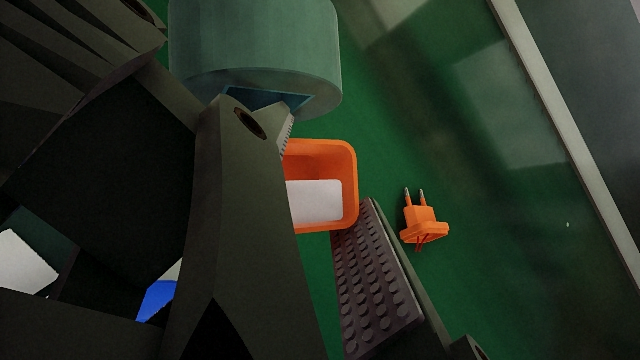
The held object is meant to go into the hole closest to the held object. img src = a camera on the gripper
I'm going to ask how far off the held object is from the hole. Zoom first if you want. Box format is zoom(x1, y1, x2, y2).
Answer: zoom(140, 0, 470, 330)
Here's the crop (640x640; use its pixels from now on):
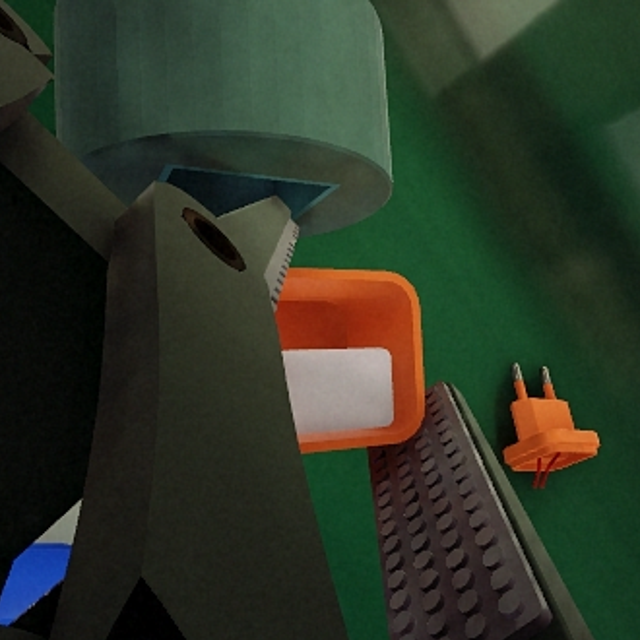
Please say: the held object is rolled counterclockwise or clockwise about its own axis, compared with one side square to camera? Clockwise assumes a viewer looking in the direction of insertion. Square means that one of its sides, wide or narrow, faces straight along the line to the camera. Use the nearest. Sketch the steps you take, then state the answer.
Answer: Across its leading end, its midline runs from [244, 281] to [368, 284]
Square to the camera, that would run from [242, 285] to [375, 280]
So it's rolled about 22° clockwise
So: clockwise
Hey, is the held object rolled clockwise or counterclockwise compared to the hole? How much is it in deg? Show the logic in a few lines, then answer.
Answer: Across its leading end, its midline runs from [244, 281] to [368, 284]
Matched to the hole, that would run from [244, 281] to [367, 285]
So it's rolled about 2° counterclockwise
So: 2 degrees counterclockwise
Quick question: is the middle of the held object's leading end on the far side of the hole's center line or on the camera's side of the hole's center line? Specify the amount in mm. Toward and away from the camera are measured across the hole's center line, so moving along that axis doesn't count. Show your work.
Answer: Leading end at [309, 283], hole at [233, 202]
Gap along the axis ≈ 21.9 mm
Pushed straight in, it lands at [303, 180]
Its miss has a component of 21.1 px towards the camera
Scale that way ≈ 1.55 px/mm
Offset = 21.1 / 1.55 = 13.6 mm
So: 13.6 mm to the camera's side
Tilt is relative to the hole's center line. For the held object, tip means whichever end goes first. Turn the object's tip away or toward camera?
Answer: away
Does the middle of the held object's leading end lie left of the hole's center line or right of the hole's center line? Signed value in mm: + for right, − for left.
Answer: 15.4
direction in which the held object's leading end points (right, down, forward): [-0.05, -1.00, 0.05]
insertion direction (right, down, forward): [-0.06, -0.99, 0.08]
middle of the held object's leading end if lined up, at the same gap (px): [238, 297]
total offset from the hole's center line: 20.5 mm
